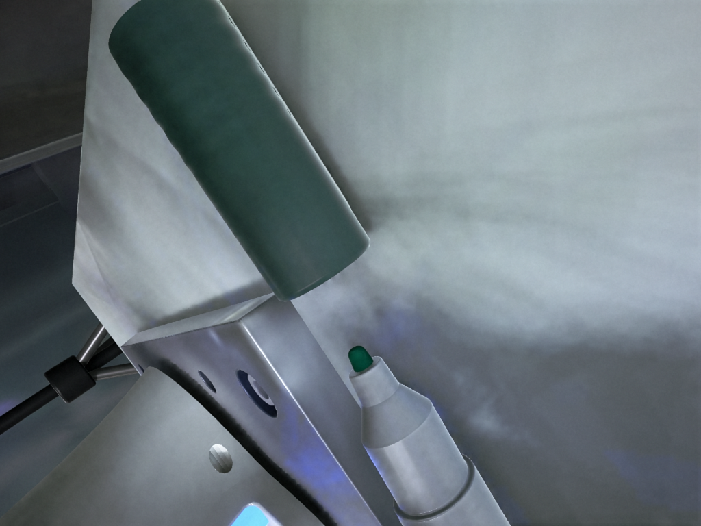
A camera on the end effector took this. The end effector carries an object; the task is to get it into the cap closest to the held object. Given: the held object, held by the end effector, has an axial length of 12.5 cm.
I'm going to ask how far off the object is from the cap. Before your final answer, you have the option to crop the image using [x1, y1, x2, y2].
[190, 140, 470, 420]
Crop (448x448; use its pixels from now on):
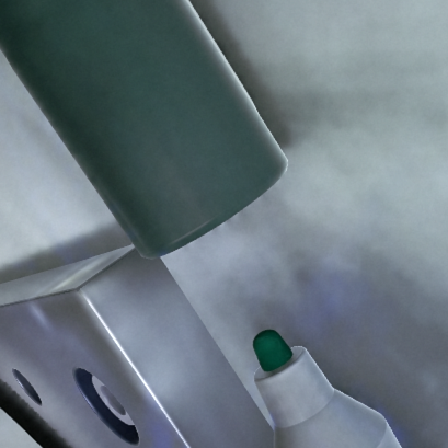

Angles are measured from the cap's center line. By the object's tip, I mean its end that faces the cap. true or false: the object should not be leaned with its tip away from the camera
true

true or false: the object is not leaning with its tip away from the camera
false

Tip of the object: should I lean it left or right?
Left.

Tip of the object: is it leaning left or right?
Right.

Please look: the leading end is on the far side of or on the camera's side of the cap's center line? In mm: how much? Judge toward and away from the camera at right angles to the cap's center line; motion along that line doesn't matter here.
9.7 mm to the far side

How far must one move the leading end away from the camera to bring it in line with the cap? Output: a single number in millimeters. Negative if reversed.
-9.7
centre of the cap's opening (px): (216, 210)
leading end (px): (261, 332)
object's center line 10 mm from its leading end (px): (303, 405)
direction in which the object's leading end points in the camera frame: [-0.49, -0.87, -0.07]
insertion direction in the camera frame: [-0.54, -0.83, -0.16]

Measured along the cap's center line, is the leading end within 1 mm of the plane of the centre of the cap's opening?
no
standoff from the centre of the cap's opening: 16.1 mm
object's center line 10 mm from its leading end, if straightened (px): (306, 400)
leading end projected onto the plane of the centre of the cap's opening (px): (184, 217)
